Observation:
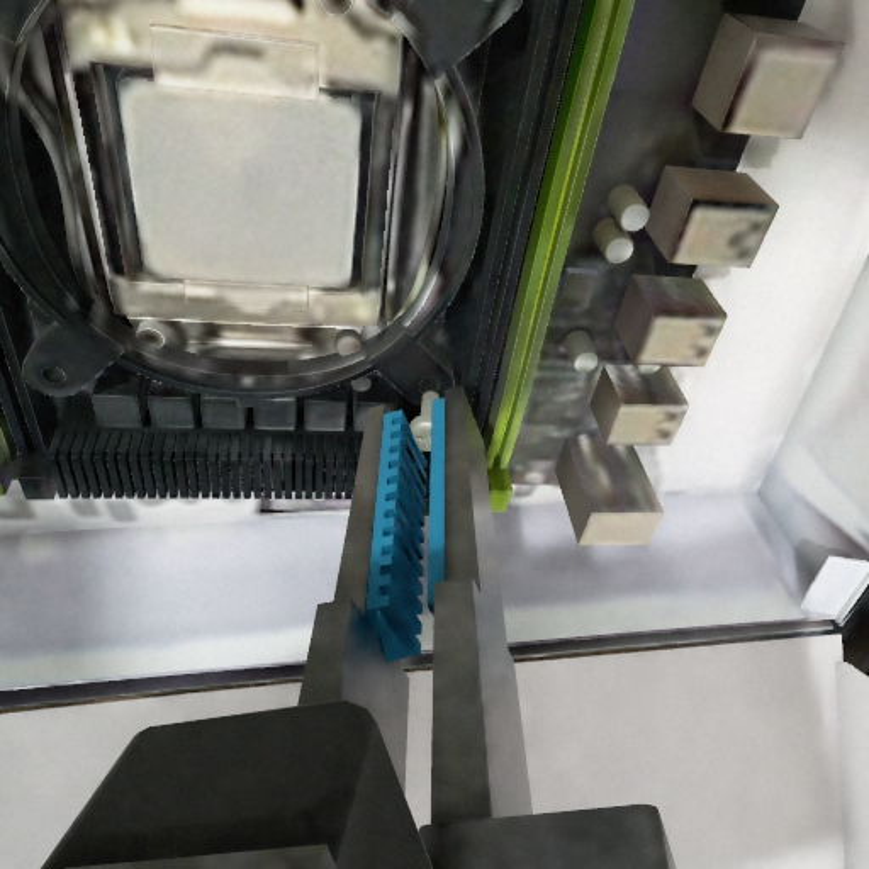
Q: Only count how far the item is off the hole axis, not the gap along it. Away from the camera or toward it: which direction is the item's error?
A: Away from the camera.
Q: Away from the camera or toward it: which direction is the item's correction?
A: Toward the camera.
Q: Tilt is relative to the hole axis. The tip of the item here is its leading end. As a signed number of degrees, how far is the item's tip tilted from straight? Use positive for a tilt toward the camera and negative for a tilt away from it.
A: -6°
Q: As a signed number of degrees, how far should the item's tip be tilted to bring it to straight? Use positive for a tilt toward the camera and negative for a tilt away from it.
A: +6°
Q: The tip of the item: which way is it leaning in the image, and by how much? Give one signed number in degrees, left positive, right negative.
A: -8°
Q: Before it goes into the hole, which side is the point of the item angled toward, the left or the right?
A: It's angled toward the right.
